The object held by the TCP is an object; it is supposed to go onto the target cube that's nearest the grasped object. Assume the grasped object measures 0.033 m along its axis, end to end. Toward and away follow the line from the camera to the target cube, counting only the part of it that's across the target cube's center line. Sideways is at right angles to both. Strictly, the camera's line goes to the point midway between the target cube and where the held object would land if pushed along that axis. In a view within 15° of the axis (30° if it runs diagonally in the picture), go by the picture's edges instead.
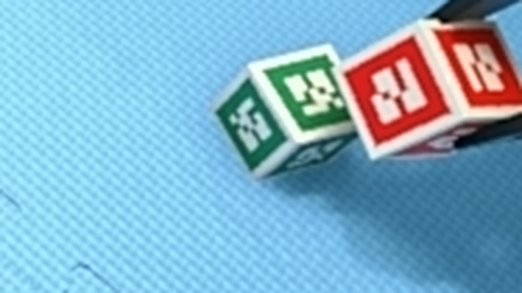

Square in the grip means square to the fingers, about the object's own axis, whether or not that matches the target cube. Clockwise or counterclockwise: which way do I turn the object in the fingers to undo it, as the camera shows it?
counterclockwise
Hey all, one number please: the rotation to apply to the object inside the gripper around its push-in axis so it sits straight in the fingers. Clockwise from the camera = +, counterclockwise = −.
-8°
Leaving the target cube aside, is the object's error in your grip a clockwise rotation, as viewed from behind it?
Yes
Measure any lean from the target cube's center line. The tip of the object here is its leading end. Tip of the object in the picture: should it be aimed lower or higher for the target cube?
lower
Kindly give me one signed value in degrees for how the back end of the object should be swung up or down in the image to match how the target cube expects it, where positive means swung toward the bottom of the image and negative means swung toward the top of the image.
-12°
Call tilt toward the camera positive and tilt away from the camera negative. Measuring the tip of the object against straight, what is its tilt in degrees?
+11°
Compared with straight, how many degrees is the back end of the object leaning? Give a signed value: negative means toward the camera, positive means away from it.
+11°
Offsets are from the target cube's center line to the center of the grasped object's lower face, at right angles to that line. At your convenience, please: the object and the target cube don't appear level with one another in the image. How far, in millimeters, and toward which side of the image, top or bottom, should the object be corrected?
Toward the top, 19.7 mm
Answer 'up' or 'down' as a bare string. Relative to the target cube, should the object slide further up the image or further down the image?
up
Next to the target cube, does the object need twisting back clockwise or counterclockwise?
counterclockwise
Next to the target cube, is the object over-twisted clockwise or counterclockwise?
clockwise
